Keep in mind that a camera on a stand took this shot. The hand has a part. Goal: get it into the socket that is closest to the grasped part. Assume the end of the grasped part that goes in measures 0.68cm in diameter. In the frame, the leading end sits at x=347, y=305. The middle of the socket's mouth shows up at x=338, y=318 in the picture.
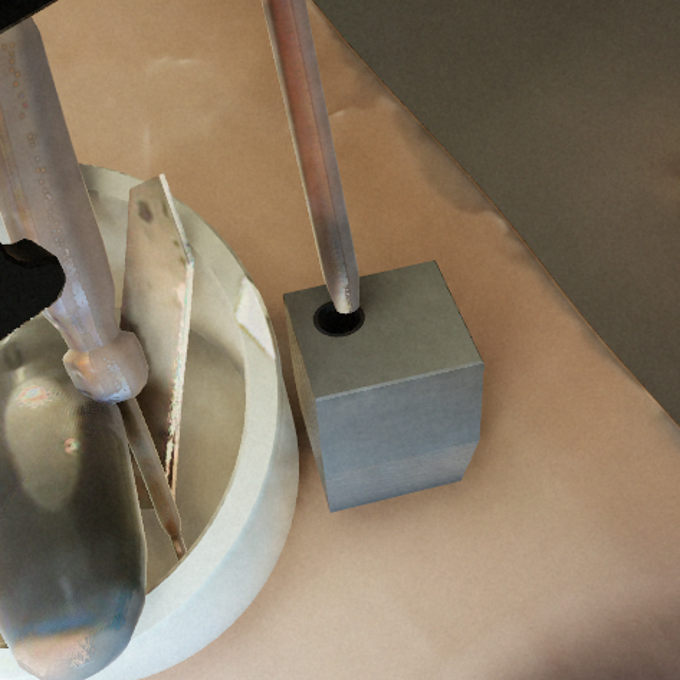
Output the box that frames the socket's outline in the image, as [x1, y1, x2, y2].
[317, 302, 360, 333]

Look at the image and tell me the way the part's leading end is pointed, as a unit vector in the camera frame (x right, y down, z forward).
[0.21, 0.75, 0.63]

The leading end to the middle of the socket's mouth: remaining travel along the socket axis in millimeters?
2.4 mm

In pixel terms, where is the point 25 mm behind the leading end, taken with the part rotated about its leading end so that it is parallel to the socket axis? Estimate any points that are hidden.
x=340, y=208

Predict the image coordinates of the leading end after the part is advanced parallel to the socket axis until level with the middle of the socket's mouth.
x=348, y=314

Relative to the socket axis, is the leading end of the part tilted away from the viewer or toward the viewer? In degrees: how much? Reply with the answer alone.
Toward, 7°

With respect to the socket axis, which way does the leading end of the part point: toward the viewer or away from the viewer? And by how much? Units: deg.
Toward, 7°

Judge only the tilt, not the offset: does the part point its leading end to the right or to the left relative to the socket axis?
Right

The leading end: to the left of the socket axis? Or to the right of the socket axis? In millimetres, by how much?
Right, 1.9 mm

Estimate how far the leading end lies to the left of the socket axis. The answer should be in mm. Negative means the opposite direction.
-1.9

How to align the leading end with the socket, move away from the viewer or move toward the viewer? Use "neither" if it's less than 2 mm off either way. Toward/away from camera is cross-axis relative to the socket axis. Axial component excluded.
neither
